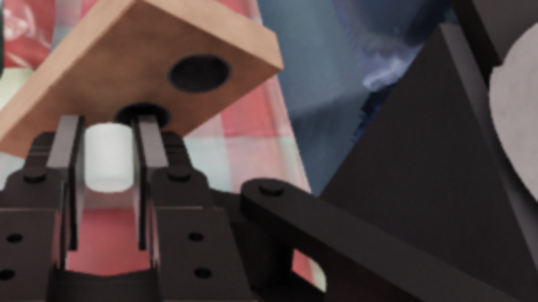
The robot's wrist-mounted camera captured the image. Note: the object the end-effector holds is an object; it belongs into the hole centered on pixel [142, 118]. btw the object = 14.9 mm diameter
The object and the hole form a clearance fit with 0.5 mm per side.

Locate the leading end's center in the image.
x=109, y=133
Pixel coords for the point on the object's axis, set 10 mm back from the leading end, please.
x=109, y=165
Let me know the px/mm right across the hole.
3.3
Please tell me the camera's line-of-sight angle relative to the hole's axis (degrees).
56.7
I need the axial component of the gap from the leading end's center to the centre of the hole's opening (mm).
6.5
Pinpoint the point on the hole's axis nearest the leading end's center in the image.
x=143, y=136
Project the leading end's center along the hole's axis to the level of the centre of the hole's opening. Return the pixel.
x=109, y=114
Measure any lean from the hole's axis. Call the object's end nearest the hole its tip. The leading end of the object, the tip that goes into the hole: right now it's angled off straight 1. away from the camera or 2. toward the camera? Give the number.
2
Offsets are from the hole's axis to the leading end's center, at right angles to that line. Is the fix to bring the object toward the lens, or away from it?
Away from the lens, 2.4 mm.
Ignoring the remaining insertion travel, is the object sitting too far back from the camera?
No.
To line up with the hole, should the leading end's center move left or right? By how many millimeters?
10.0 mm right
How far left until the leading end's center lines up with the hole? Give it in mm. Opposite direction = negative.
-10.0
